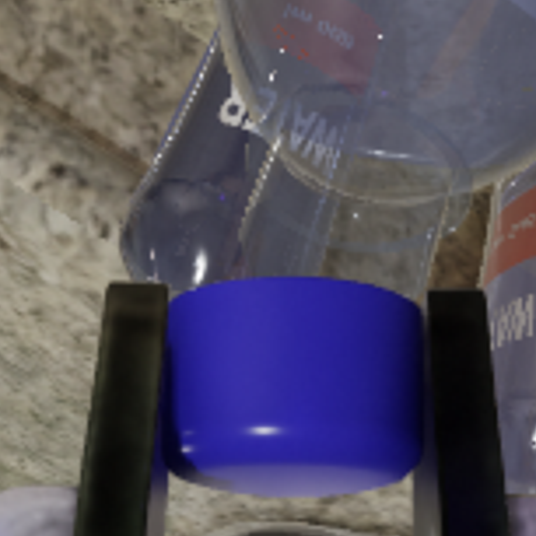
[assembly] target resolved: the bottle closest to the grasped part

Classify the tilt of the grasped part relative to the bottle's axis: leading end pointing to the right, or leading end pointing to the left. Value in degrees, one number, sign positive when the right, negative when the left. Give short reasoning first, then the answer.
Leading end at (292, 319)
20 mm back along its center line: (289, 482)
If it were straight, that would be at (242, 462)
The difference has a component of 51.1 px to the right
At about 9.04 px/mm, that's 51.1 / 9.04 = 5.7 mm
Its back end leans asin(5.7 / 20) = 17° that way, so its leading end points to the left
Answer: -17
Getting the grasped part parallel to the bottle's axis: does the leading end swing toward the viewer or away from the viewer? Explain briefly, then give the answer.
If it were straight, the grasped part would be seen about 58° from end-on
It's seen about 72° from end-on
Its back end leans 72 - 58 = 14° away from the viewer, so its leading end points toward the viewer
Answer: away
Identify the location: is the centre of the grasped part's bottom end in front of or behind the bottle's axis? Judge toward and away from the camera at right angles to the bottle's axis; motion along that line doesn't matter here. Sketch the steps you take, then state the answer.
Leading end at (292, 319), bottle at (330, 259)
Gap along the axis ≈ 12.7 mm
Pushed straight on, it lands at (319, 238)
Its miss has a component of 16.4 px toward the viewer
Scale that way ≈ 4.56 px/mm
Offset = 16.4 / 4.56 = 3.6 mm
Answer: in front
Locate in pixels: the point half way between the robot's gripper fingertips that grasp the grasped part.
(292, 326)
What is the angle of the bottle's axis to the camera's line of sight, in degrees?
55
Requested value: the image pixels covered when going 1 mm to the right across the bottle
7.8
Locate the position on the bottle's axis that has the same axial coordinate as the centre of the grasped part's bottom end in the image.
(304, 338)
